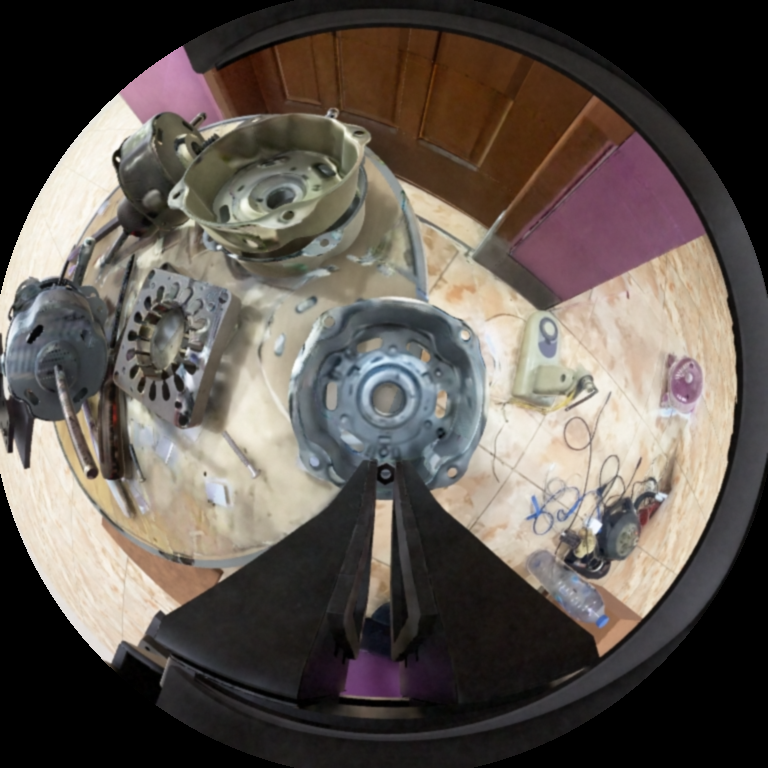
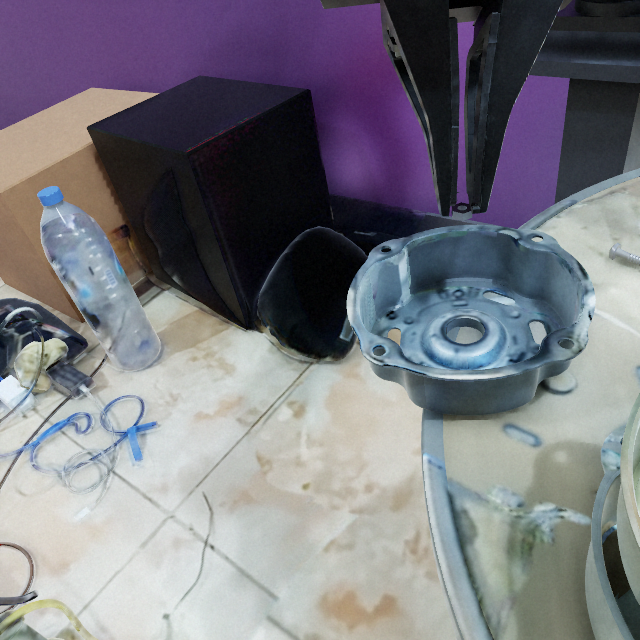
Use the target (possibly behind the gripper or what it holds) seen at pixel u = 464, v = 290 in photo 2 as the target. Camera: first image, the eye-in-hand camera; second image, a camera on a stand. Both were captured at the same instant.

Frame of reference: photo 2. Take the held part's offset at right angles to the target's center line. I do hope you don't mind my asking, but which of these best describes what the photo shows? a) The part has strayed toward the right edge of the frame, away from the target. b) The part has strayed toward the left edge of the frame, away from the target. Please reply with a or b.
b
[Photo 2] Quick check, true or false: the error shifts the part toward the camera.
False
